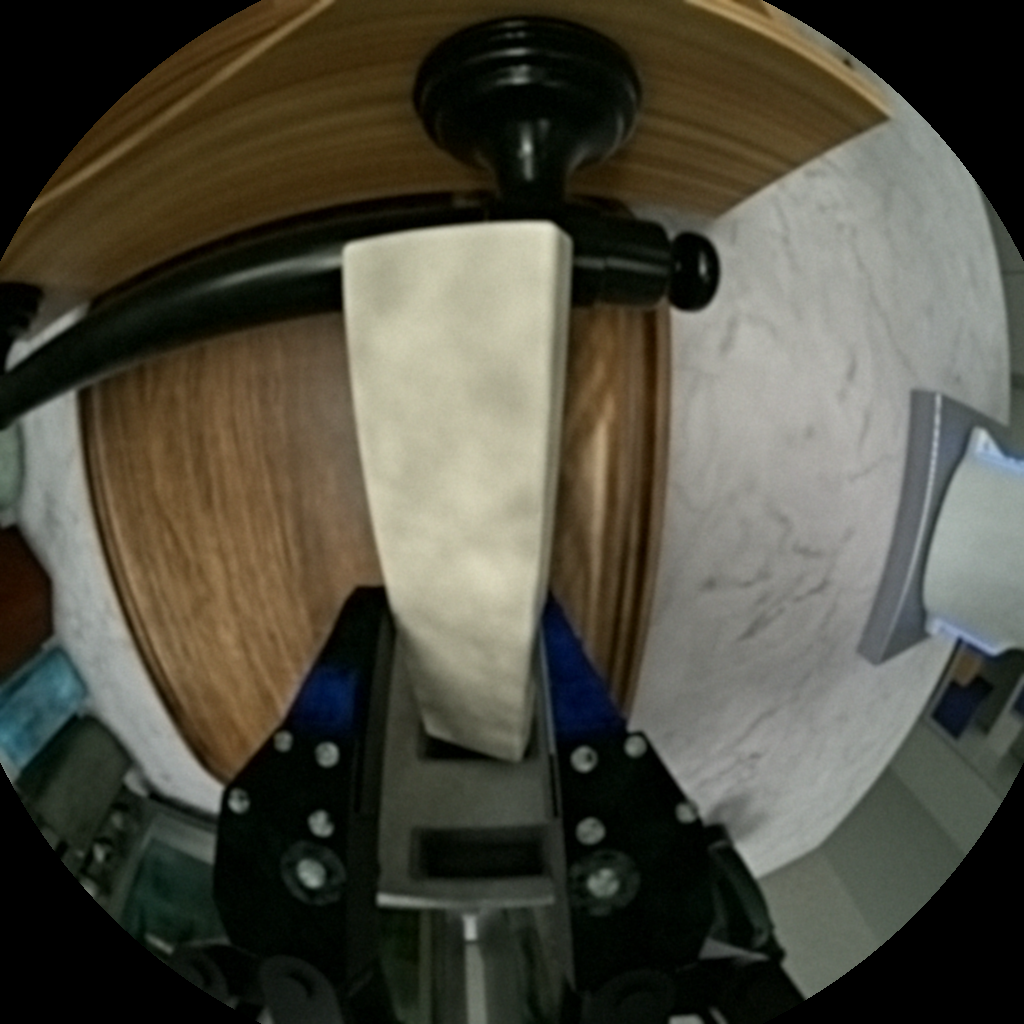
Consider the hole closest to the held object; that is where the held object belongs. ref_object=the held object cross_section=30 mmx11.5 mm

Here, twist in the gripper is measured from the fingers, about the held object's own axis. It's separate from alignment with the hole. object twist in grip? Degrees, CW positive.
+21°

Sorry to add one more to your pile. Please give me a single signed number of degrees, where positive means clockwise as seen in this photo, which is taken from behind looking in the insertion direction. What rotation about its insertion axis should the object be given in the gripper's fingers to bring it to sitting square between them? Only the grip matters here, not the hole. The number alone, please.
-21

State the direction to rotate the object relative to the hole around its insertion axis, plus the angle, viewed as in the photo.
counterclockwise, 22°

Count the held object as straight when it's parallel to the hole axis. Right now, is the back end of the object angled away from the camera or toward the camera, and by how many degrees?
Toward the camera, 4 degrees

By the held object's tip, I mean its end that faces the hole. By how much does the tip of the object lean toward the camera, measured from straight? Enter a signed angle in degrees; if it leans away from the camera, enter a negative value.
-4°
